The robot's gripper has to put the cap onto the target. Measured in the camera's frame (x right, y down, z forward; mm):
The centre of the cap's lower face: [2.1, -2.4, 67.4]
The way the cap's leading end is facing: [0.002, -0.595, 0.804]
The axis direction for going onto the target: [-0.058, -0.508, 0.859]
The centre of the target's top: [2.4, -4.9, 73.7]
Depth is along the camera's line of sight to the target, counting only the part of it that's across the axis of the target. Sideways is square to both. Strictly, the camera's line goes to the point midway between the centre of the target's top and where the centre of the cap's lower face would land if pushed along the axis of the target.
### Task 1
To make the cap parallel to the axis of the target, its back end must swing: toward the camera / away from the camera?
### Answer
toward

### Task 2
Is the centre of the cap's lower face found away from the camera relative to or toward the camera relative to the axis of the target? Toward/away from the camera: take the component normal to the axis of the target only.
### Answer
toward

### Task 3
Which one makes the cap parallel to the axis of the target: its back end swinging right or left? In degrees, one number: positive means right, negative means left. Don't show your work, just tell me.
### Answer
4

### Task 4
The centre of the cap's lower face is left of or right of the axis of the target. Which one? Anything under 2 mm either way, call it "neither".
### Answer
neither
